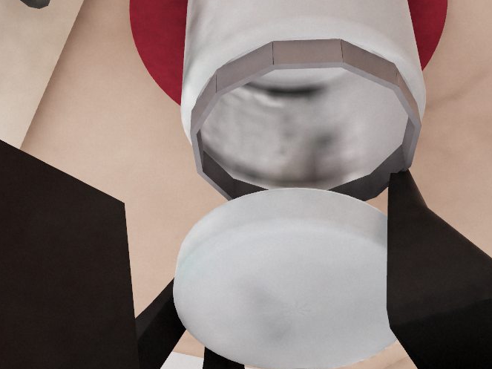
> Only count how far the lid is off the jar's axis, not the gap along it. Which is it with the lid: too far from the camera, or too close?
Too far from the camera, 26.0 mm.
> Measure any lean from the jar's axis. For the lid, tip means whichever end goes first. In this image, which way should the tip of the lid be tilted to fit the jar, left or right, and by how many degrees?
Left, 2 degrees
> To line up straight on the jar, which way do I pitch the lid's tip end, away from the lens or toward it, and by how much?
Toward the lens, 10°
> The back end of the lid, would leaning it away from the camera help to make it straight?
Yes
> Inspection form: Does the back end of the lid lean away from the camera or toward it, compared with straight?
The back end leans 10° toward the camera.
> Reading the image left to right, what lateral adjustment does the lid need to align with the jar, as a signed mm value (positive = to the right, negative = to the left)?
+4.1 mm
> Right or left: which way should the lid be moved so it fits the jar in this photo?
right
